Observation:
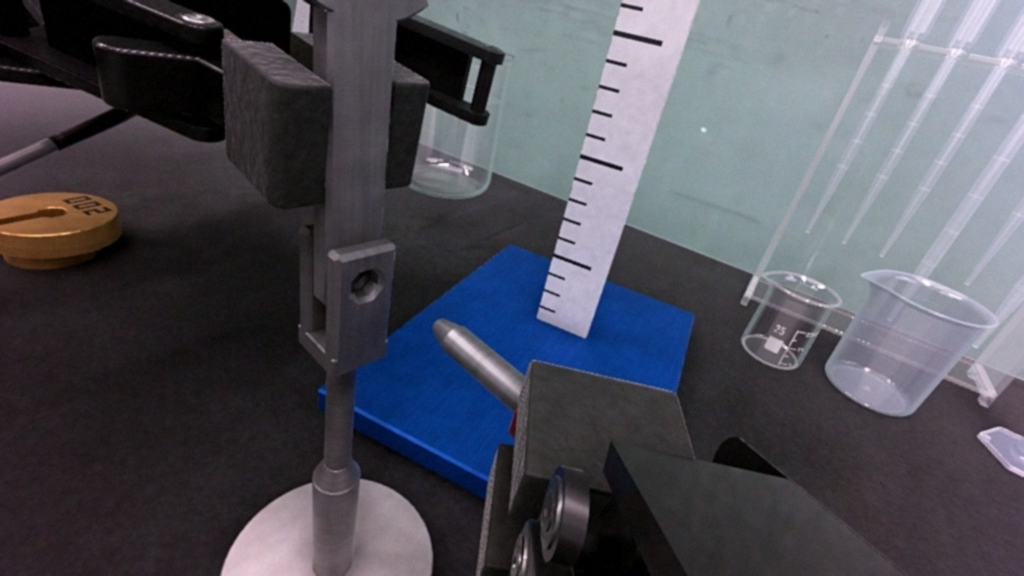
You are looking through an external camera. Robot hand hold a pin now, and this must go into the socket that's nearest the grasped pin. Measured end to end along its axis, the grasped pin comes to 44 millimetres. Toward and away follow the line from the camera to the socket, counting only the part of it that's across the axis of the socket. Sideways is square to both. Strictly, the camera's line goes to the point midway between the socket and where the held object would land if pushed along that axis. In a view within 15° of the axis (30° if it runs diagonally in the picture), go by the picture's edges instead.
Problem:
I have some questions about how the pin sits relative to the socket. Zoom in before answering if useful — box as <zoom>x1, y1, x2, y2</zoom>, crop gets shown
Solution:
<zoom>280, 210, 510, 440</zoom>
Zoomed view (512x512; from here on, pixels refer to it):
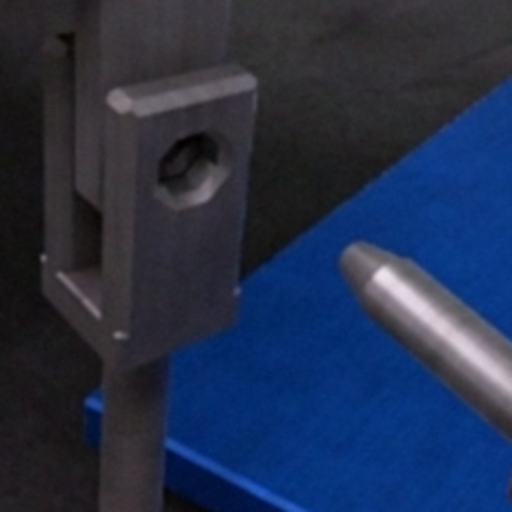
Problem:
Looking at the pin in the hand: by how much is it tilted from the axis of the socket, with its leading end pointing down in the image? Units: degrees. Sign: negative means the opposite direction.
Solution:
0
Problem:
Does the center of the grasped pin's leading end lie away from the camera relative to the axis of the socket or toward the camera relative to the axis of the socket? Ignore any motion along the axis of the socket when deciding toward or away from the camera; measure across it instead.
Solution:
away
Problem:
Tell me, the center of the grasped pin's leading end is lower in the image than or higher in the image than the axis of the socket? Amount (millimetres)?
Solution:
higher, 2.7 mm
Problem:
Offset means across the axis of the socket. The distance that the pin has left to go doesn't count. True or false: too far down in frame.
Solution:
False
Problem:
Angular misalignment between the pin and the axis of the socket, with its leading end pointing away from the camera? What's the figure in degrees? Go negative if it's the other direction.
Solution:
-1
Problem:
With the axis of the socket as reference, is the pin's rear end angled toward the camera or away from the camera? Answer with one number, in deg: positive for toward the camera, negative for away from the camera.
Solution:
-1
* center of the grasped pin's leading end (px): (350, 255)
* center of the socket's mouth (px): (193, 168)
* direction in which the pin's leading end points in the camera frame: [-0.71, -0.50, 0.50]
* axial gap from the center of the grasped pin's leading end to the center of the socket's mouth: 15.2 mm
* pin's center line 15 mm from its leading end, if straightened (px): (492, 373)
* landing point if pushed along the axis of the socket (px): (231, 155)
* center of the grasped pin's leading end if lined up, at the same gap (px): (312, 272)
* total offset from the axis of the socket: 3.5 mm
